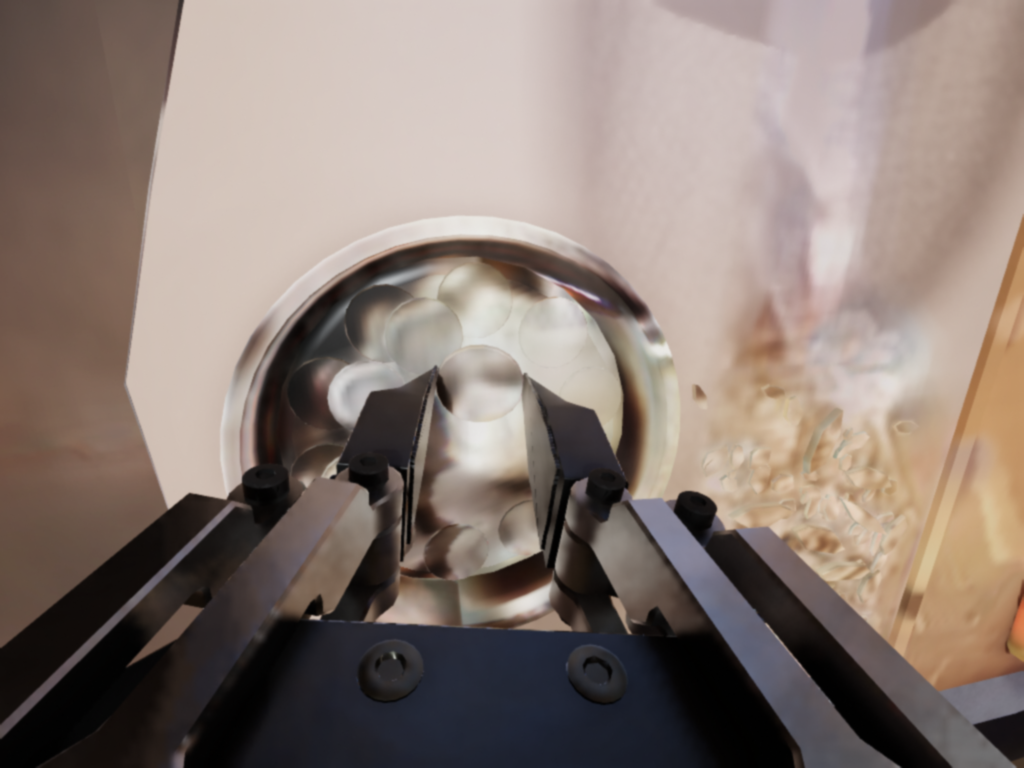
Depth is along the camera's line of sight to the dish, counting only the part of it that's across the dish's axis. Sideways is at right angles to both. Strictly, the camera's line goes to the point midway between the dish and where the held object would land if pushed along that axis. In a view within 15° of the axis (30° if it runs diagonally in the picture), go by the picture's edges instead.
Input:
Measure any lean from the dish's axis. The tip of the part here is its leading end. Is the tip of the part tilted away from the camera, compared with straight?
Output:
No
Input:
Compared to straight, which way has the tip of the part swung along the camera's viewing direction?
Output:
Toward the camera
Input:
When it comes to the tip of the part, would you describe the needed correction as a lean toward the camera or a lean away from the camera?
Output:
Away
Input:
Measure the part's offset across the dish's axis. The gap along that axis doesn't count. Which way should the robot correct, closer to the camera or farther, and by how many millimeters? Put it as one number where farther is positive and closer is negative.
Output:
+27.3 mm
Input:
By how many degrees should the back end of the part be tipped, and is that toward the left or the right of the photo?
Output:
14°, toward the right.
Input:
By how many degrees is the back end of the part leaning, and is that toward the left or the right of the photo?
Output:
14°, toward the left.
